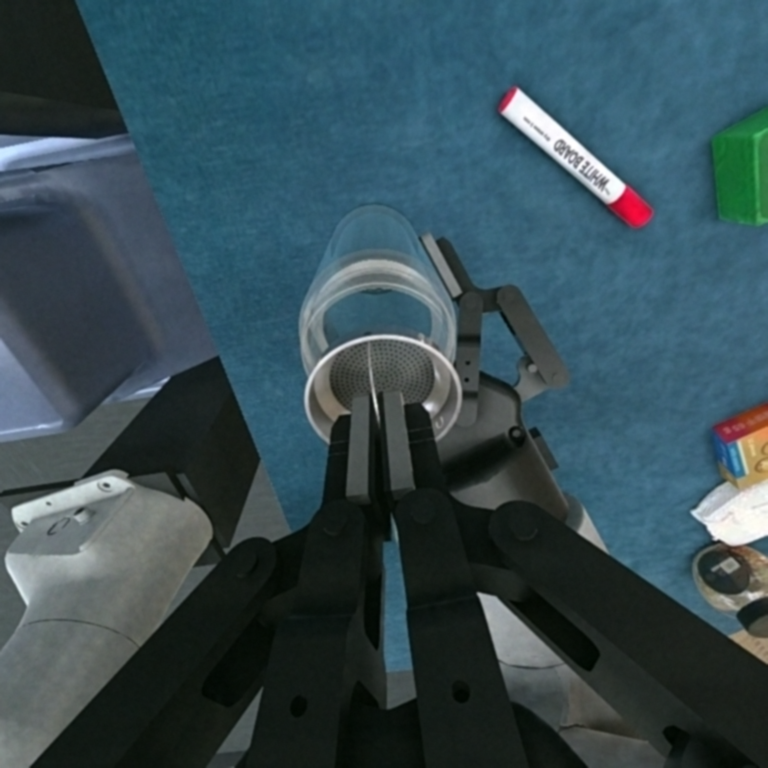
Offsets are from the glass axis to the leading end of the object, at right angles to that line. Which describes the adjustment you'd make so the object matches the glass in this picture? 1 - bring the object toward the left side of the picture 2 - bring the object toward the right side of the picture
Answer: 1
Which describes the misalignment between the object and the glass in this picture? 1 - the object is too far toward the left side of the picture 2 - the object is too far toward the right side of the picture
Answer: 2
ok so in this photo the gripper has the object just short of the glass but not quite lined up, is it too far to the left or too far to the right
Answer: too far to the right
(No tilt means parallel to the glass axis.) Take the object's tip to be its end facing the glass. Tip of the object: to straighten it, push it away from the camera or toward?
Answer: Away
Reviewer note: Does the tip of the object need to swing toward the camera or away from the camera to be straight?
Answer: The tip needs to swing 4° away from the camera.
